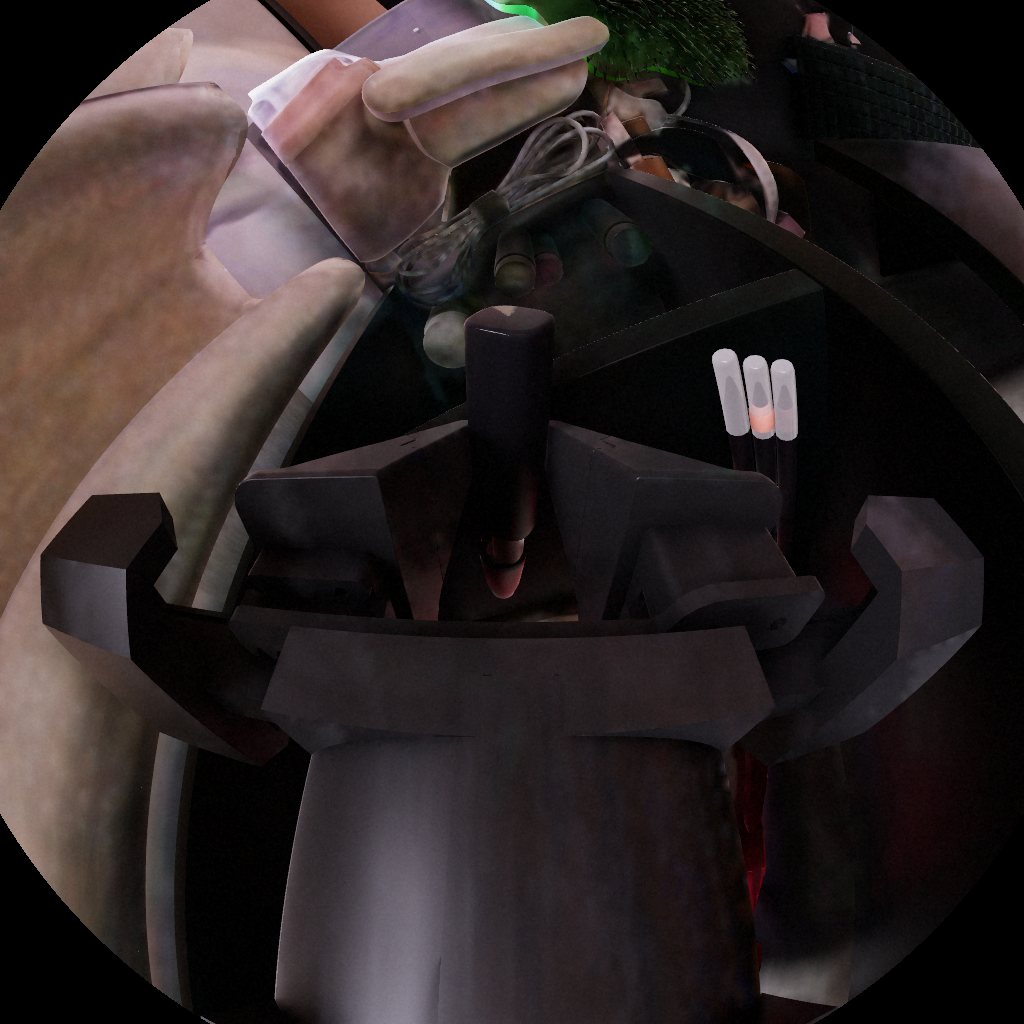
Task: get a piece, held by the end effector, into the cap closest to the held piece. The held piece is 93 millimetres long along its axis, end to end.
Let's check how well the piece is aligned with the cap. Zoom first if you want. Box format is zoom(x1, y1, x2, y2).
zoom(450, 480, 580, 610)
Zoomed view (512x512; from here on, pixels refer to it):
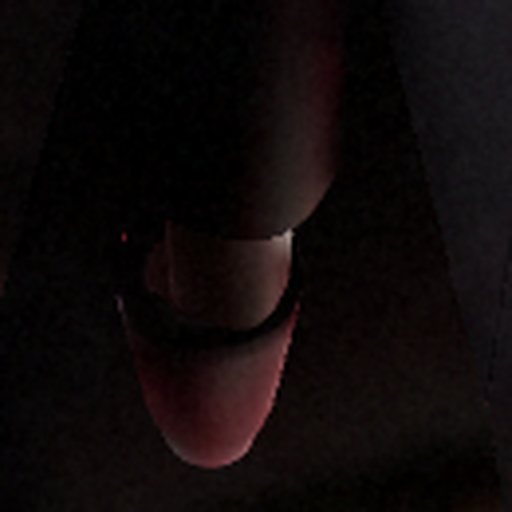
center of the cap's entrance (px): (208, 269)
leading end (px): (229, 287)
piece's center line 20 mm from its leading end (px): (229, 152)
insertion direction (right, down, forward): [-0.02, 0.62, 0.78]
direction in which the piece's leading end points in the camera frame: [-0.01, 0.68, 0.73]
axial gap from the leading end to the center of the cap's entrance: 1.3 mm
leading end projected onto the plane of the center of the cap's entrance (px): (229, 294)
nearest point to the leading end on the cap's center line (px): (208, 261)
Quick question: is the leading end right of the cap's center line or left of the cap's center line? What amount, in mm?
2.1 mm right
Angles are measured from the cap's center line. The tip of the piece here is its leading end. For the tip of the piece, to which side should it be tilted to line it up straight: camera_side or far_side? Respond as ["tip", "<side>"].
["tip", "far_side"]
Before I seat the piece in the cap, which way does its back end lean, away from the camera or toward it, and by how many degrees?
Away from the camera, by 5 degrees.
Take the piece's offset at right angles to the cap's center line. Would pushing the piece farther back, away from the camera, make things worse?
No
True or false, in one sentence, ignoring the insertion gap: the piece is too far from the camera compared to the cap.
False, it is not too far from the camera.
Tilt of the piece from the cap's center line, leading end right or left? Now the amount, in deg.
1° right
